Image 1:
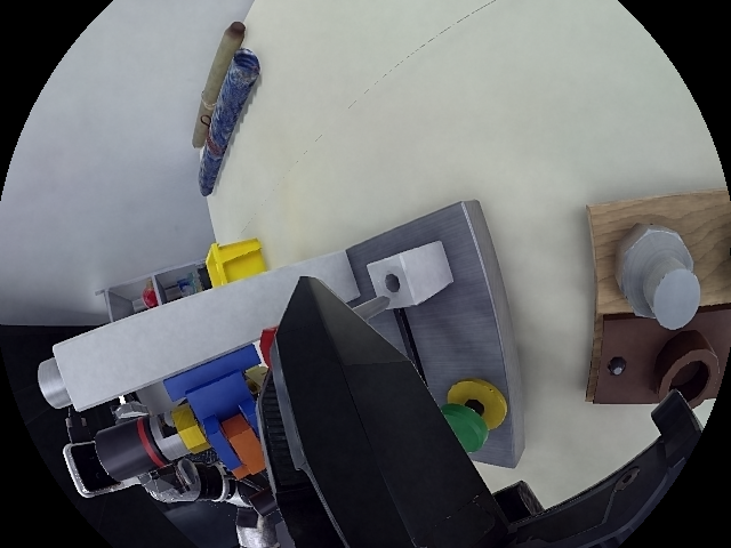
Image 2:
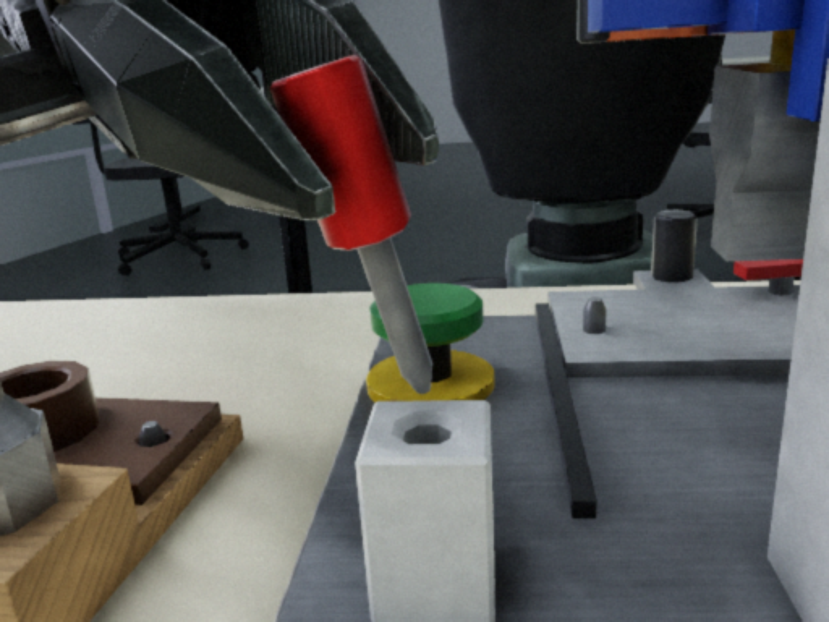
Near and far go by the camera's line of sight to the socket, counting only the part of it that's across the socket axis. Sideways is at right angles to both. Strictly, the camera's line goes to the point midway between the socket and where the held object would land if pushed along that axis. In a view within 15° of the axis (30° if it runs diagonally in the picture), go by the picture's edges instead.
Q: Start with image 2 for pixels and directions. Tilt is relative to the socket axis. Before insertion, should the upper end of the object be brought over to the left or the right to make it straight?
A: right

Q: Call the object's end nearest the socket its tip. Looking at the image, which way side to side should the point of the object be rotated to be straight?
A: Left

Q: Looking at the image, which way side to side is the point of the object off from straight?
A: Right

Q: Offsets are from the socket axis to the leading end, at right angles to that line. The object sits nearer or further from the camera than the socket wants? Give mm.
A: Further, 6 mm.

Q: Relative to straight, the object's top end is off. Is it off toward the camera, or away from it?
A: toward

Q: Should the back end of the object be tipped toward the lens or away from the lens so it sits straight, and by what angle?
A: Away from the lens, 2°

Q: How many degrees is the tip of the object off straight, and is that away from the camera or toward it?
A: 2°, away from the camera
